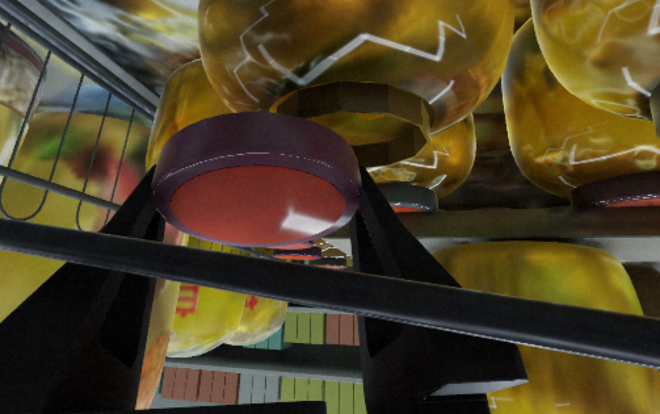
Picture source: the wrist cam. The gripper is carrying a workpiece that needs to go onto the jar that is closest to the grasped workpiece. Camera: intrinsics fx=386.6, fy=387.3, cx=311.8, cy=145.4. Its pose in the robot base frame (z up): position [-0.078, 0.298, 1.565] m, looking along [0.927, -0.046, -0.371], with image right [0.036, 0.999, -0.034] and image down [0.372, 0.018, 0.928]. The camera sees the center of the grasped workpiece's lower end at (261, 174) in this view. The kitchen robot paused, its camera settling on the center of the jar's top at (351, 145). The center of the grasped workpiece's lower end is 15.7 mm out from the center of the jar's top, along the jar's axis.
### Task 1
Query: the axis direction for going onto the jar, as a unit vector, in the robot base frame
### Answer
[0.00, 0.00, -1.00]

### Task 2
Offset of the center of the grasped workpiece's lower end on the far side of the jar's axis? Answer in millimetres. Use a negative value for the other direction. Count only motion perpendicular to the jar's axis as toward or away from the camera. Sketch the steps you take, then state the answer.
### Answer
Leading end at (261, 174), jar at (351, 145)
Gap along the axis ≈ 15.7 mm
Pushed straight on, it lands at (264, 135)
Its miss has a component of 5.9 px toward the camera
Scale that way ≈ 0.97 px/mm
Offset = 5.9 / 0.97 = 6.1 mm
So: -6.1

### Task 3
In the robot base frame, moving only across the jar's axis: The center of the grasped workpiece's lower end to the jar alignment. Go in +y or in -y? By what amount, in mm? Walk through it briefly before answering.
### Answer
Move right ≈ 34.3 mm, along [0.06, 1.00, 0.00]
Move away from the camera ≈ 6.0 mm, along [1.00, -0.06, 0.00]
y: 34.3 × 1.0 + 6.0 × -0.06 = 33.9 mm
So: 33.9 mm +y

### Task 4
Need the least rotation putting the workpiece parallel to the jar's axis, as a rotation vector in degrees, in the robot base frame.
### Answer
[5, 13, 0]

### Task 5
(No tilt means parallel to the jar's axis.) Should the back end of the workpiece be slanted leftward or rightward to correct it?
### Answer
It should be slanted leftward.

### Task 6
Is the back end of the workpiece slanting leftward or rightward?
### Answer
It slants rightward.

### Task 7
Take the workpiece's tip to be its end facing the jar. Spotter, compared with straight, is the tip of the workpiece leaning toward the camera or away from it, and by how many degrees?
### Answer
Away from the camera, 14°

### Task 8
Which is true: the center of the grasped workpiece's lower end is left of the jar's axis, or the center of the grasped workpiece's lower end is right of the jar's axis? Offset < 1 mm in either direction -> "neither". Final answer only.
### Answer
Left

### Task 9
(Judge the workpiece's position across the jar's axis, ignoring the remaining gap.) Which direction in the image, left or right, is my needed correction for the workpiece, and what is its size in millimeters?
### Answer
Right, 34.3 mm
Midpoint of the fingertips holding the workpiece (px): (261, 173)
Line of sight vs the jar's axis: 68°
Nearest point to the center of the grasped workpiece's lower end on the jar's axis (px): (351, 182)
